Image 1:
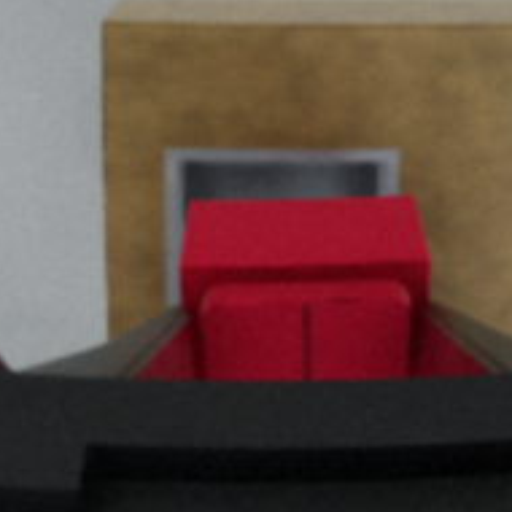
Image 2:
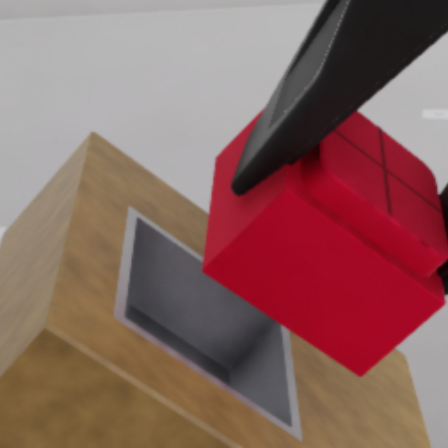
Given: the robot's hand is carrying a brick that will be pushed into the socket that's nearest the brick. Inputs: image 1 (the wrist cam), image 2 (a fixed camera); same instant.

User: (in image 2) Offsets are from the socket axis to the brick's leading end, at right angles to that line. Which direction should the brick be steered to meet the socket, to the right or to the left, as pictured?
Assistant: It should be steered to the left.
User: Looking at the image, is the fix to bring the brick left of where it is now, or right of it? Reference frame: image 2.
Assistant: The fix is to bring it left.
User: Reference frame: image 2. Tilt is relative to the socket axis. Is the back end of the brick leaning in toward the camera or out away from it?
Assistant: toward
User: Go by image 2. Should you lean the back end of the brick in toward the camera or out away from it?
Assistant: away
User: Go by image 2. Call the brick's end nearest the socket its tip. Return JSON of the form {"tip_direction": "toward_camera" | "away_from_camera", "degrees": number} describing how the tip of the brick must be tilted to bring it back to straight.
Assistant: {"tip_direction": "toward_camera", "degrees": 8}
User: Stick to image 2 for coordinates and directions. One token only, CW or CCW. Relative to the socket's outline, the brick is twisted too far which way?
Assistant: CCW
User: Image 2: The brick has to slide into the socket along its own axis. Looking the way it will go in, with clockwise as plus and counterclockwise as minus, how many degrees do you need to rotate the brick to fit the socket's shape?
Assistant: +2°
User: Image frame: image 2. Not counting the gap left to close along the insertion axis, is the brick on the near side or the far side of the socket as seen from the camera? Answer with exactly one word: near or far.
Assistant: far
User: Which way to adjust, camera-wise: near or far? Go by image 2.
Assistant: Near.
